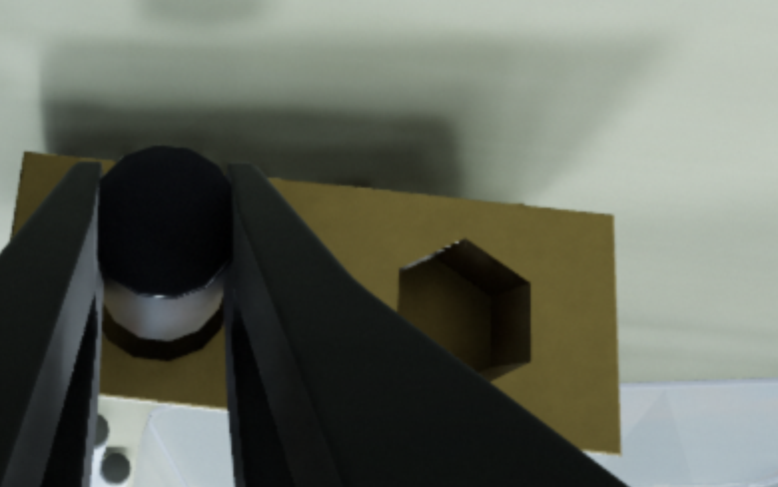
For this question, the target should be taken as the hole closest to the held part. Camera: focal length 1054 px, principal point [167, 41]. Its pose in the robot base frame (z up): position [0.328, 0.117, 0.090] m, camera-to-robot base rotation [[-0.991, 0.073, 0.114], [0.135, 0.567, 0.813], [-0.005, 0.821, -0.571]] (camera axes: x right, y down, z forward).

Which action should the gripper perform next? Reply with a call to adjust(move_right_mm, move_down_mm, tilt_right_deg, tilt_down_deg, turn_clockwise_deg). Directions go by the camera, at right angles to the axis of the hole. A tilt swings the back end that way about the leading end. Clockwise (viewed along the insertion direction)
adjust(-0.3, 0.0, -1, 0, 0)
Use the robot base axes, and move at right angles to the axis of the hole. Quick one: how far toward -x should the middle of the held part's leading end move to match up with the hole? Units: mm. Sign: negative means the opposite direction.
-0.3
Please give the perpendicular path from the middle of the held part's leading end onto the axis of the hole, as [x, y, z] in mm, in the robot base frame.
[0.3, 0.0, 0.0]
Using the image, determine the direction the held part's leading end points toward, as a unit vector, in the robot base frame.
[0.14, 0.95, -0.26]
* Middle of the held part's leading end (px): [162, 273]
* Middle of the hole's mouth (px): [160, 280]
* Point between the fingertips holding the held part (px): [164, 205]
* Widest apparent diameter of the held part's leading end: 134 px
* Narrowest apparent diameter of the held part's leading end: 128 px
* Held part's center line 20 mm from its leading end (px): [163, 253]
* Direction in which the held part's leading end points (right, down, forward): [-0.01, 0.33, 0.94]
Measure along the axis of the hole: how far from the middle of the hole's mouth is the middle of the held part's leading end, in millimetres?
Hard to tell when looking along the axis: probably 0 to 11 mm. A look from the side would help.
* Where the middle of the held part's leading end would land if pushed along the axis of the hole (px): [162, 280]
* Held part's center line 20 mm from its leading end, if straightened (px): [161, 253]
